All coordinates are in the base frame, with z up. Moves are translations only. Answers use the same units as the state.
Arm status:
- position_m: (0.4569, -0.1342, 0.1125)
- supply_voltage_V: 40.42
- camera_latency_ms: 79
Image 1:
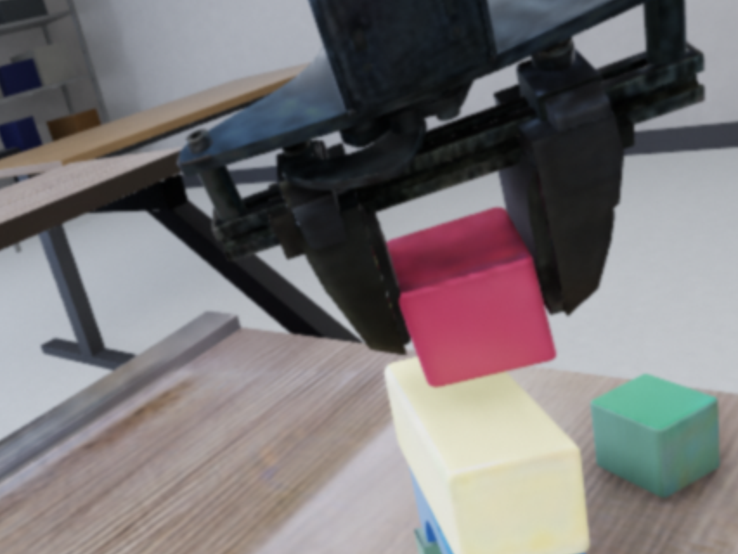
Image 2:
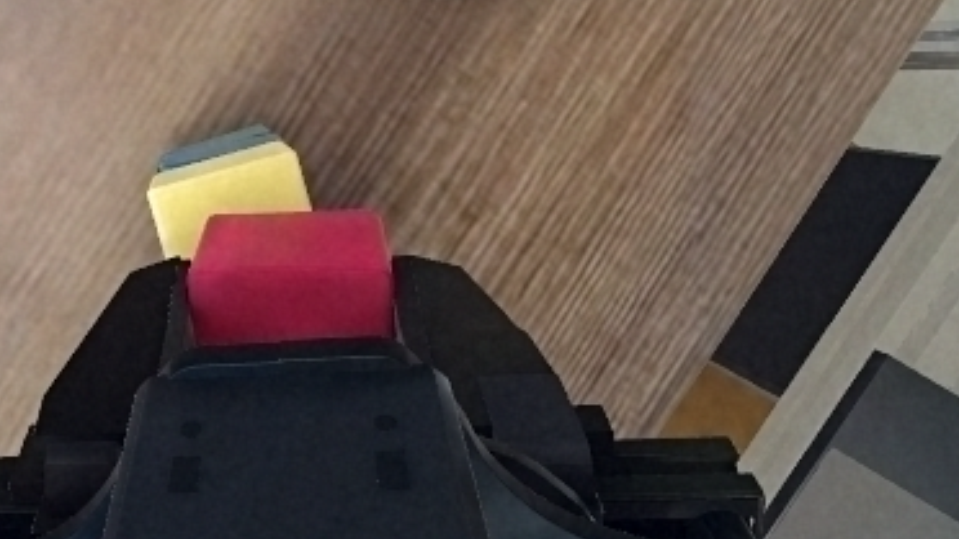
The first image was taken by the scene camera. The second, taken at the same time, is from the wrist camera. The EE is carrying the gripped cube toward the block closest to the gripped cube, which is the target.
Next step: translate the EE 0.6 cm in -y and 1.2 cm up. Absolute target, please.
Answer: (0.4569, -0.1402, 0.1245)
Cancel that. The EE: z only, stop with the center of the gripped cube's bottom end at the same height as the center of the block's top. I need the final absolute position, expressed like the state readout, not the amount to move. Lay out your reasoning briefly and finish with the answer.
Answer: Now at (0.4569, -0.1342, 0.1125)
Move by (0.0000, 0.0000, -0.0108)
x: 0.4569 + 0.0000 = 0.4569
y: -0.1342 + 0.0000 = -0.1342
z: 0.1125 - 0.0108 = 0.1017
Final answer: (0.4569, -0.1342, 0.1017)
